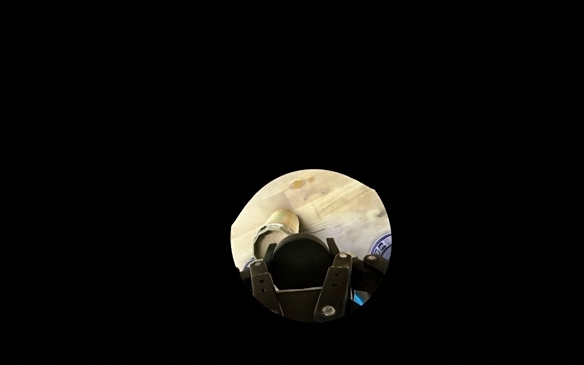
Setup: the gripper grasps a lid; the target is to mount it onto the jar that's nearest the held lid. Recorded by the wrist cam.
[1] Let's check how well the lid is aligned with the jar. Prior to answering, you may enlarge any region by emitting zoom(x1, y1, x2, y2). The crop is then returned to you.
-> zoom(220, 190, 380, 350)
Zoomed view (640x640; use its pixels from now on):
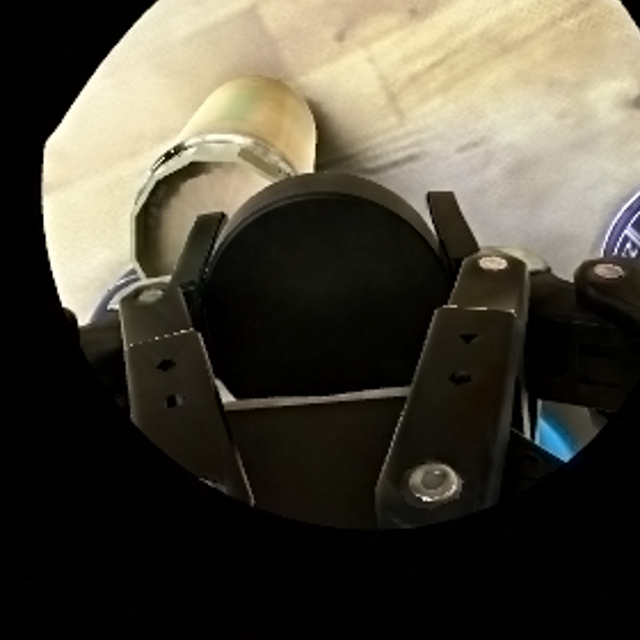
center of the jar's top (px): (214, 240)
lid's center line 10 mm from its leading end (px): (326, 311)
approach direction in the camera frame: [0.07, -0.05, 1.00]
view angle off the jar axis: 25 degrees
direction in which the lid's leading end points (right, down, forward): [0.07, -0.06, 1.00]
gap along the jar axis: 0.0266 m
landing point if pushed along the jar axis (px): (329, 235)
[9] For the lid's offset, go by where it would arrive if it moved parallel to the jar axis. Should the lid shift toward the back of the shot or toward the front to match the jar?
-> Toward the back
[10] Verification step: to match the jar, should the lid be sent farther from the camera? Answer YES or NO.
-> YES
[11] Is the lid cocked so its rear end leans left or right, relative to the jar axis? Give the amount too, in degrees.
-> 0 degrees
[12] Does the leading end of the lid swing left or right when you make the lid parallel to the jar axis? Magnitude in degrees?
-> 0 degrees
